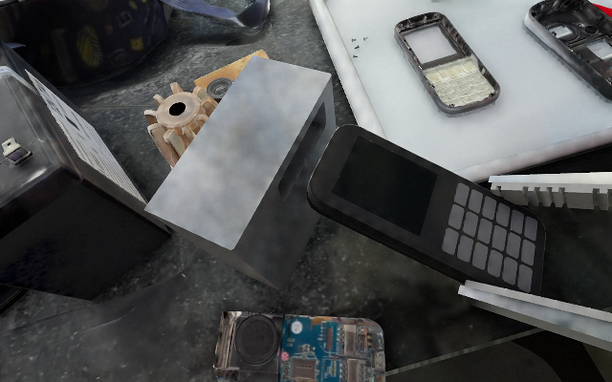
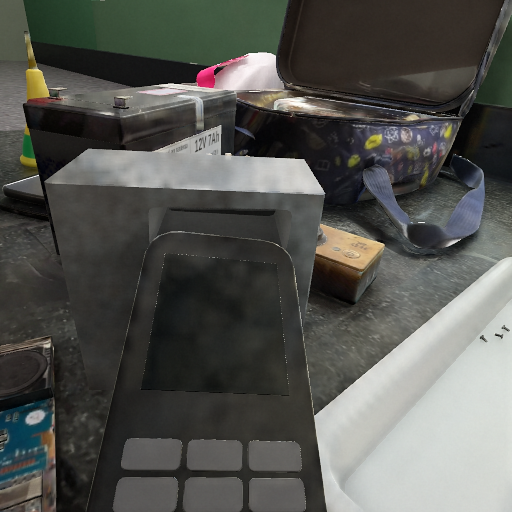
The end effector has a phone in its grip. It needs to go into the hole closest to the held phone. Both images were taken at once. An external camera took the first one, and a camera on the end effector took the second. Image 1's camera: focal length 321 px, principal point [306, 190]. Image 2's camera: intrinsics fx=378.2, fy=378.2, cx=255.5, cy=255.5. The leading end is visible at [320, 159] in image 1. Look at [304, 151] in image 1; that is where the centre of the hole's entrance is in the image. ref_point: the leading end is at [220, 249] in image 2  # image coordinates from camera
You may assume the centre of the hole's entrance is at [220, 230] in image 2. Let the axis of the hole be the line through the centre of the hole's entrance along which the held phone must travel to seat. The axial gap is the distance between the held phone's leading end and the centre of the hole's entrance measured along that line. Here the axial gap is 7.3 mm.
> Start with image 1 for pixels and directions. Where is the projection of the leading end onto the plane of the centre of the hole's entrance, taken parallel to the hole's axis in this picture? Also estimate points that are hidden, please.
[305, 154]
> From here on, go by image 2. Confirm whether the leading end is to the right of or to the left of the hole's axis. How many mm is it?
0.4 mm right
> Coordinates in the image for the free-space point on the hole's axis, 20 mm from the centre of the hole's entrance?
[218, 260]
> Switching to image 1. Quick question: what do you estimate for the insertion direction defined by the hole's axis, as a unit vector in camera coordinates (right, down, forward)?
[-0.89, -0.33, 0.30]
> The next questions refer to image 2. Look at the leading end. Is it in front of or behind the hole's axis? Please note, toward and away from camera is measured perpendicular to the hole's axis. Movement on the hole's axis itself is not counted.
Behind
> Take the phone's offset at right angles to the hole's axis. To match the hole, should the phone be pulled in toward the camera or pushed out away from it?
Pulled in
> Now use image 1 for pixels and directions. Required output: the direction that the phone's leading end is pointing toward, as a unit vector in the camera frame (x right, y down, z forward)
[-0.90, -0.44, 0.03]
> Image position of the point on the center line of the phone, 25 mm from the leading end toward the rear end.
[370, 183]
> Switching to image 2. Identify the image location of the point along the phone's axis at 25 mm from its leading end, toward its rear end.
[218, 313]
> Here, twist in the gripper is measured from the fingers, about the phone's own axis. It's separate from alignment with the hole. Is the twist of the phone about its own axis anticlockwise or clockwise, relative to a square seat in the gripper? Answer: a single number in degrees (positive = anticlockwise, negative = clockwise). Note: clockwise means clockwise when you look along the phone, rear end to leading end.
-7
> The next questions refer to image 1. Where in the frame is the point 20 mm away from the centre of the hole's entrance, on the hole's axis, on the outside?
[346, 165]
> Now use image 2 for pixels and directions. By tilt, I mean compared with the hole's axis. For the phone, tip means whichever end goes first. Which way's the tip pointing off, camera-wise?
Toward the camera.
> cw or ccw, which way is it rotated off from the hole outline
cw
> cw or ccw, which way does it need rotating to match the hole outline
ccw
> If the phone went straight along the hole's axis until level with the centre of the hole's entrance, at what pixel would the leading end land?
[221, 238]
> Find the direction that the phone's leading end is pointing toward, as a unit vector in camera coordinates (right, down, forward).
[-0.04, -0.72, 0.69]
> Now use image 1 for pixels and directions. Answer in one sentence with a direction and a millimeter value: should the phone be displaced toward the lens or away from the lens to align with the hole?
It should be displaced 2.9 mm toward the lens.
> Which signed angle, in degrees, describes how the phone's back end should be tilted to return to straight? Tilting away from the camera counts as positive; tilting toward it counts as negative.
-15°
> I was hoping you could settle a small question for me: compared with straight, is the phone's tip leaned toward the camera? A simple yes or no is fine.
Yes
